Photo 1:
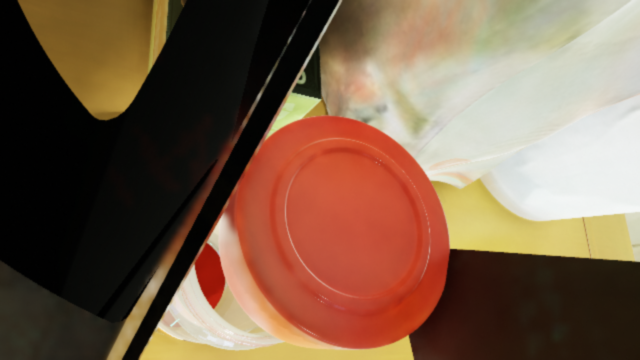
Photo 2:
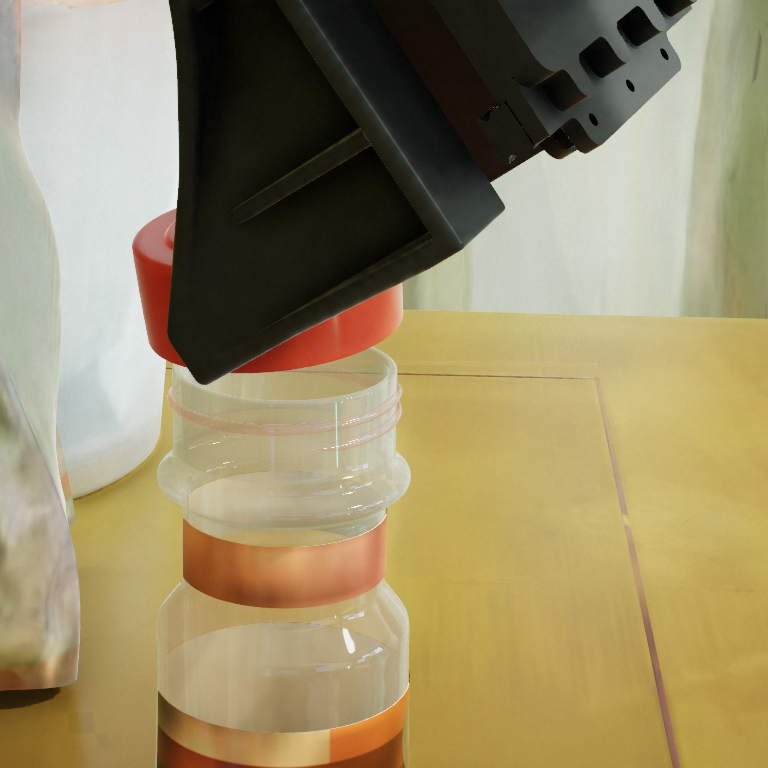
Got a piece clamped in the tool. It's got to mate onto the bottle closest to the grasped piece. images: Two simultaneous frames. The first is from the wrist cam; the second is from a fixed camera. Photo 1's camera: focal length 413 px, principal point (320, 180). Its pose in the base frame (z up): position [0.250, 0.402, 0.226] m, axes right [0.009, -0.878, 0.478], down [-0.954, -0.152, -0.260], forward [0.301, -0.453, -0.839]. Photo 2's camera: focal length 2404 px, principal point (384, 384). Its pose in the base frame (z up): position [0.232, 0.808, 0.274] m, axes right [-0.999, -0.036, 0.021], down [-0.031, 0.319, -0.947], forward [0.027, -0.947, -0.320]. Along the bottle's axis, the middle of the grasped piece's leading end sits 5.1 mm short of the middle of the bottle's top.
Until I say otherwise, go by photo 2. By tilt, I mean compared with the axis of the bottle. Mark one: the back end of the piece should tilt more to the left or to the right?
right

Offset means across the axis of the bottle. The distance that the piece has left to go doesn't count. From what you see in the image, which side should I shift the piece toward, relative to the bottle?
The right

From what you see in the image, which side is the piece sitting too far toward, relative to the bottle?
The left

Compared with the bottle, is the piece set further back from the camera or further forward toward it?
Further back

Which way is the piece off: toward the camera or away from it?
Away from the camera, 9.7 mm.

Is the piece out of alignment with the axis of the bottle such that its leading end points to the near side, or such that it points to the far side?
far side

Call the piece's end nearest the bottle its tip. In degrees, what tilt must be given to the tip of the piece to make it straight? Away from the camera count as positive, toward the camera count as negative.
-3°
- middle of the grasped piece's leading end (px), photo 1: (316, 242)
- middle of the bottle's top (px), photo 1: (274, 252)
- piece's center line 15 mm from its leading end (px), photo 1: (343, 226)
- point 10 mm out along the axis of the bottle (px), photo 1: (290, 247)
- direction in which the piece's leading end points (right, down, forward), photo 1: [-0.42, 0.37, 0.83]
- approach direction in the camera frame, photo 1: [-0.48, 0.26, 0.84]
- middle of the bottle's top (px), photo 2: (285, 365)
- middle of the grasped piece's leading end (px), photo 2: (275, 325)
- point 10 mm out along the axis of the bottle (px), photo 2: (285, 316)
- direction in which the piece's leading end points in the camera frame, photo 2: [0.09, 0.92, 0.37]
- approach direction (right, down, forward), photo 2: [-0.02, 0.95, 0.32]
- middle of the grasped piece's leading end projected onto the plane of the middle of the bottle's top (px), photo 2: (275, 350)
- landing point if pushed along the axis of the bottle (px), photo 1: (307, 245)

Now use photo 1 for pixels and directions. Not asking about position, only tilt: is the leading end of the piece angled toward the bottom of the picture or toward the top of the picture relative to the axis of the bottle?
down

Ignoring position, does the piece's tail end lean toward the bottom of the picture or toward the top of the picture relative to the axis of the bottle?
up
